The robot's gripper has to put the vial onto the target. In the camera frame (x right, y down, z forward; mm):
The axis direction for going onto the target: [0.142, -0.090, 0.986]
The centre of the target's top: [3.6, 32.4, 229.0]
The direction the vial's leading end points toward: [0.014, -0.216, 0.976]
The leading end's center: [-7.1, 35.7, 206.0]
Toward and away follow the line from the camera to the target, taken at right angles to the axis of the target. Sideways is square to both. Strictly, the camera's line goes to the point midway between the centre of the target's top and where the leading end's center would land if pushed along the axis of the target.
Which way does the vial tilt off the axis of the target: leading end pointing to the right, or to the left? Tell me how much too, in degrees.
10° left

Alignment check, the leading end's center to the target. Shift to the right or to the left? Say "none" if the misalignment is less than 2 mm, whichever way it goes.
right

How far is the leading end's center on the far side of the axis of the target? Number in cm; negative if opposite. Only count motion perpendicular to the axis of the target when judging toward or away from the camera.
+0.5

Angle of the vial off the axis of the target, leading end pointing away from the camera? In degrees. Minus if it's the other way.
-3
